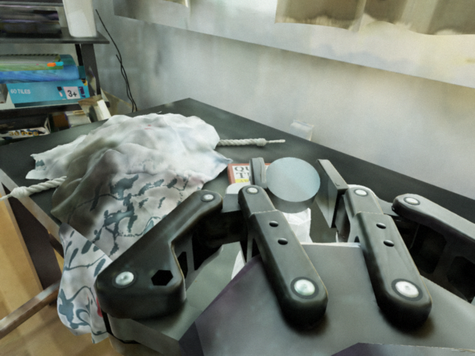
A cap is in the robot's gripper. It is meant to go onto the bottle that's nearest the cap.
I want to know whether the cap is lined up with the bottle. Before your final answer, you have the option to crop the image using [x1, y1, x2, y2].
[230, 130, 330, 230]
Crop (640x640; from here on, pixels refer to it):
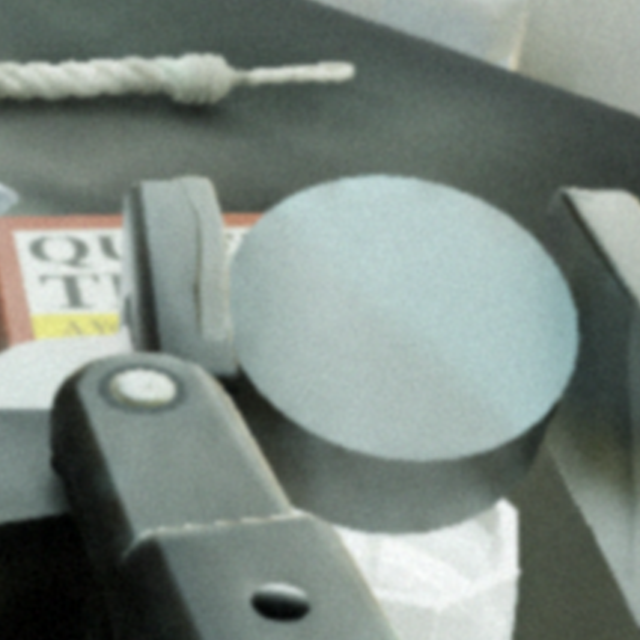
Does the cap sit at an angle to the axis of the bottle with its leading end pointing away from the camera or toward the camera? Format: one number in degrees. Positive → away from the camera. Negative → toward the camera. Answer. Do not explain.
+21
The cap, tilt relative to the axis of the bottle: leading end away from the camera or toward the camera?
away
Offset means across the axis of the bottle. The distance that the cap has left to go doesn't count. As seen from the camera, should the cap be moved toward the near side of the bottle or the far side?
near
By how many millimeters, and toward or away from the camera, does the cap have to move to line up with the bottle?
2 mm toward the camera.
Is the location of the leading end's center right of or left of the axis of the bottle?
left
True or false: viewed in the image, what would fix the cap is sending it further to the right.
True
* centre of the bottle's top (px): (389, 518)
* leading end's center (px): (377, 389)
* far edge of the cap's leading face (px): (407, 264)
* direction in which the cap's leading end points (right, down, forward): [-0.01, 0.59, 0.81]
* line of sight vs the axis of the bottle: 53°
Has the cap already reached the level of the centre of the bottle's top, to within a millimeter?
no
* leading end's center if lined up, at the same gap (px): (413, 412)
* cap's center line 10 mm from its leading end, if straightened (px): (396, 294)
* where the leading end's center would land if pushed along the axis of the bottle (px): (355, 494)
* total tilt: 22°
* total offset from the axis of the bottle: 4 mm
